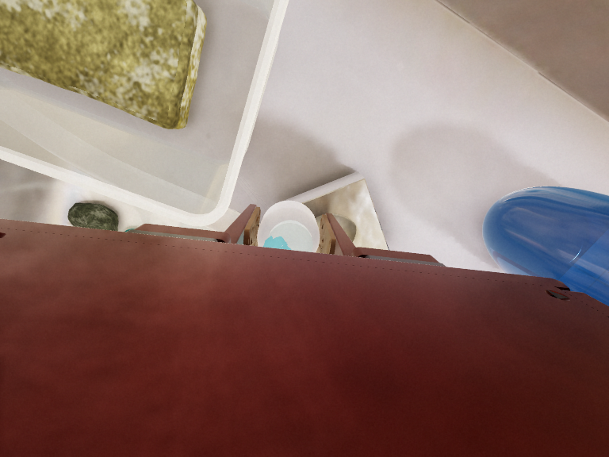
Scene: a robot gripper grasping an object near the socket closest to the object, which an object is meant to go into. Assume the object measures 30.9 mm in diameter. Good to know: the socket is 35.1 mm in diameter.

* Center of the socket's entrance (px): (330, 243)
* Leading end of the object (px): (289, 228)
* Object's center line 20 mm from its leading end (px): (288, 238)
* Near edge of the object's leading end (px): (289, 200)
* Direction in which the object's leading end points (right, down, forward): [-0.04, -0.24, 0.97]
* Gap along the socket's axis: 2.9 mm
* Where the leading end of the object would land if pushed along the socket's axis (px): (289, 226)
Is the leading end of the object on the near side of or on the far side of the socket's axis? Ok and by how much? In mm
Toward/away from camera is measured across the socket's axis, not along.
Near side, 8.8 mm
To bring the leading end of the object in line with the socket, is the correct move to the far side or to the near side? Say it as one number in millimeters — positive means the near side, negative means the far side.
-8.8
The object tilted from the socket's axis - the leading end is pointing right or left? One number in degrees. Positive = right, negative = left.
-4
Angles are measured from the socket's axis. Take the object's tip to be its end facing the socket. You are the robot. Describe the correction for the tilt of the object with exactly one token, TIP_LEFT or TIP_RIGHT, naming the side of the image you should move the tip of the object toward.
TIP_RIGHT
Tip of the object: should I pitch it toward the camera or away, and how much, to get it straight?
Toward, 5°
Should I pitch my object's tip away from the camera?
No.
